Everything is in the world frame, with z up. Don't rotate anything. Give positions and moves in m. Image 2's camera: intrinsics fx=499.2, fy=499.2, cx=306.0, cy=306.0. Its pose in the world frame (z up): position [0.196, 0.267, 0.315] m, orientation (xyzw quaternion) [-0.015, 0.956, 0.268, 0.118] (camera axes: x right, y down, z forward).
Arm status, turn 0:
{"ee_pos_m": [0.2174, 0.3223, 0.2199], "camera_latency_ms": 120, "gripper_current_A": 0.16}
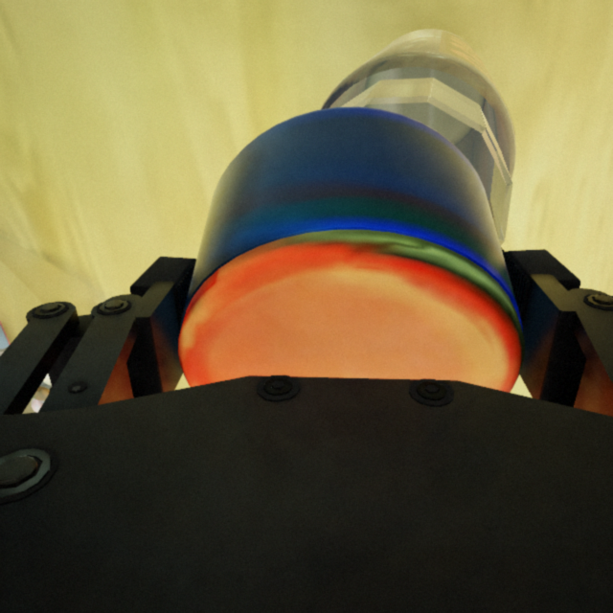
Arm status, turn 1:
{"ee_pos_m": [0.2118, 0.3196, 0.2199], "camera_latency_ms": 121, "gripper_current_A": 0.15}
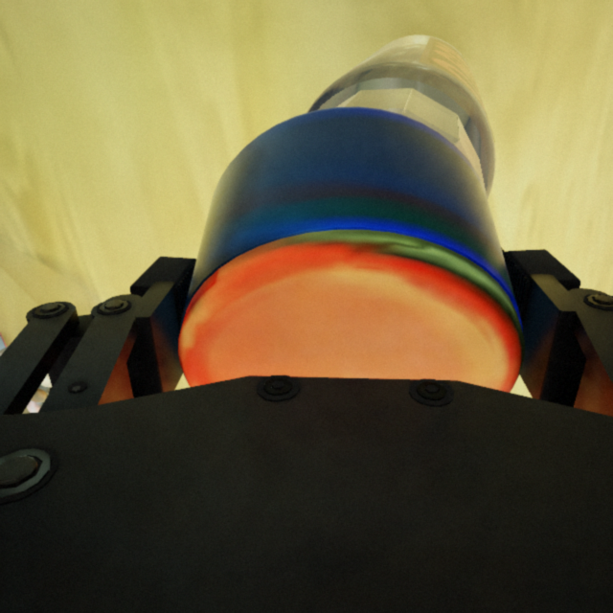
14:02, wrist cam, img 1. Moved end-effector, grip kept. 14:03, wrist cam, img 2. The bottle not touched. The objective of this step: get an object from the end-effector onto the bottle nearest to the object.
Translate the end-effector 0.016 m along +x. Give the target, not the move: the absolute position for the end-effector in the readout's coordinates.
[0.2278, 0.3196, 0.2199]

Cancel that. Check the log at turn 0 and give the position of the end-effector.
[0.2174, 0.3223, 0.2199]
